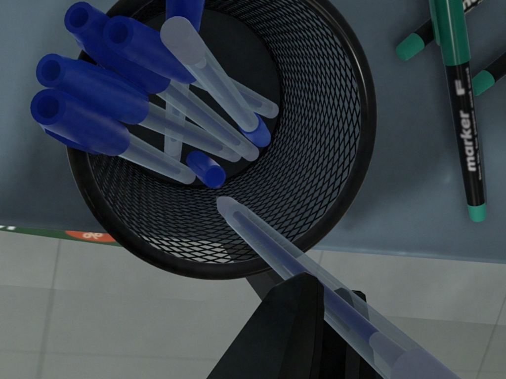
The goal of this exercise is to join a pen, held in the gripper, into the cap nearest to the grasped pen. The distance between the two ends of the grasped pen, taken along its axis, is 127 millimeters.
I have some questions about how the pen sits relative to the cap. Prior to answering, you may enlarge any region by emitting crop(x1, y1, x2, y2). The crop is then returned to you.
crop(150, 140, 250, 240)
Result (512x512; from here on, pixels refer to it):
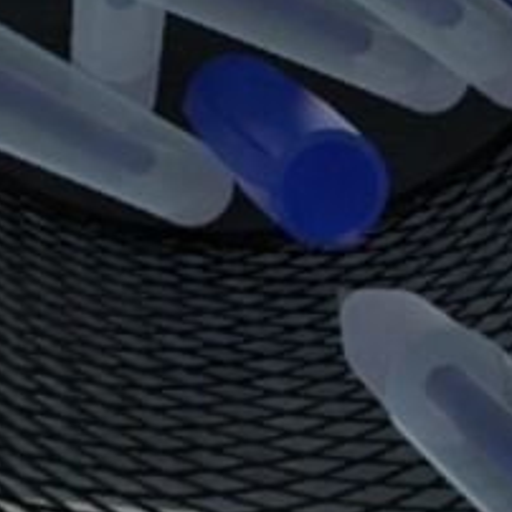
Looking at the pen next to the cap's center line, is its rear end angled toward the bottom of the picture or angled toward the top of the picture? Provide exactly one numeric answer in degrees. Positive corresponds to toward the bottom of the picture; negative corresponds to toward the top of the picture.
-1.3
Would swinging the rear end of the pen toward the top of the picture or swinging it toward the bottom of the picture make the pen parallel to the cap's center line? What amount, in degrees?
1.3° down
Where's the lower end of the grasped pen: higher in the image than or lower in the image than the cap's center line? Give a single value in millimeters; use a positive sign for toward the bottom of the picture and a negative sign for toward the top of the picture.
1.1
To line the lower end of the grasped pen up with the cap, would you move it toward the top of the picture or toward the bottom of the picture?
up
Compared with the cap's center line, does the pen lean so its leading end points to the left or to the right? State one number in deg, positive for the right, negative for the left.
-1.4
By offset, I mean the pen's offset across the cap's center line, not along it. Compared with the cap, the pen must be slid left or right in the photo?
Right
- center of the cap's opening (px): (329, 188)
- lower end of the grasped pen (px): (340, 292)
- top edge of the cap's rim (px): (328, 139)
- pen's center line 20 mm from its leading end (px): (424, 367)
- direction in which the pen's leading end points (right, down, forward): [-0.31, -0.21, 0.93]
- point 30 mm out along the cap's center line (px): (431, 285)
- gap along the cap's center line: 26.3 mm
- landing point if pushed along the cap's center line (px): (261, 206)
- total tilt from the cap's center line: 1.9°
